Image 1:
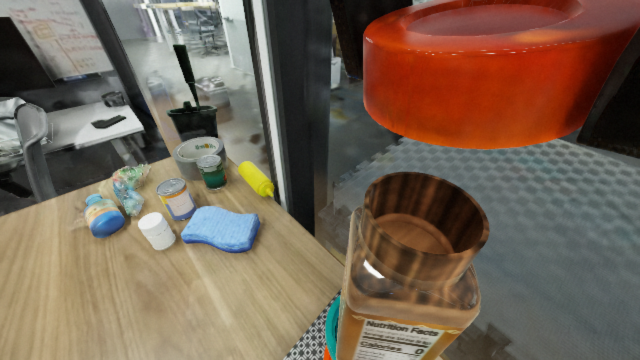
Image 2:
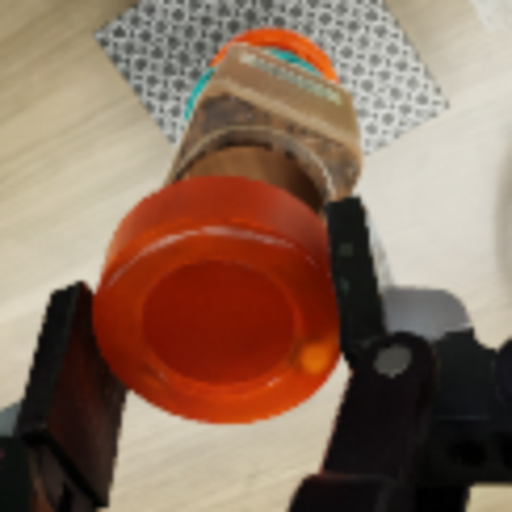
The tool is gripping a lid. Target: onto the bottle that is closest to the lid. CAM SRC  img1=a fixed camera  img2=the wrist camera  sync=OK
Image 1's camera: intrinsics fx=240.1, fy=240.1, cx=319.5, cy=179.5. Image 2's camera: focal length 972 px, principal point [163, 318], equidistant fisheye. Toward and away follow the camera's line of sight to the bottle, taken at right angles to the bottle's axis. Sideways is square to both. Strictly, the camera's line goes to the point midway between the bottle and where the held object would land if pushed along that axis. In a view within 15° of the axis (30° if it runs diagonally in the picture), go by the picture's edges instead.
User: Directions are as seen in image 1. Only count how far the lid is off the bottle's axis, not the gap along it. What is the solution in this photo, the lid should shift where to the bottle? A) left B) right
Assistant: B

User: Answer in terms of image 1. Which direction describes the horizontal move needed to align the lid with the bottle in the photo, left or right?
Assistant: Right

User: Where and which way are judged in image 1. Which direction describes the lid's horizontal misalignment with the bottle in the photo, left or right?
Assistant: Left

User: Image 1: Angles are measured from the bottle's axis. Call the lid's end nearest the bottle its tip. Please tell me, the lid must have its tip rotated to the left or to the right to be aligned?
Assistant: To the left.

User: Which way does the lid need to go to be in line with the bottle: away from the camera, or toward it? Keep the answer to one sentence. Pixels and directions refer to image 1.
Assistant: It needs to go toward the camera.

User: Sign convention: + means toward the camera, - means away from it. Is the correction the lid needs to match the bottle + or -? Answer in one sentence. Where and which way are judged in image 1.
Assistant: The correction is +.

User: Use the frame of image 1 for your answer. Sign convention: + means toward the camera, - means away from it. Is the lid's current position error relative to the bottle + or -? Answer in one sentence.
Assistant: The error is -.

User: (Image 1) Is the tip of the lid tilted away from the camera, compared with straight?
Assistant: Yes

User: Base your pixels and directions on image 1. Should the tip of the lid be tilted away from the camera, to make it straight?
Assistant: No
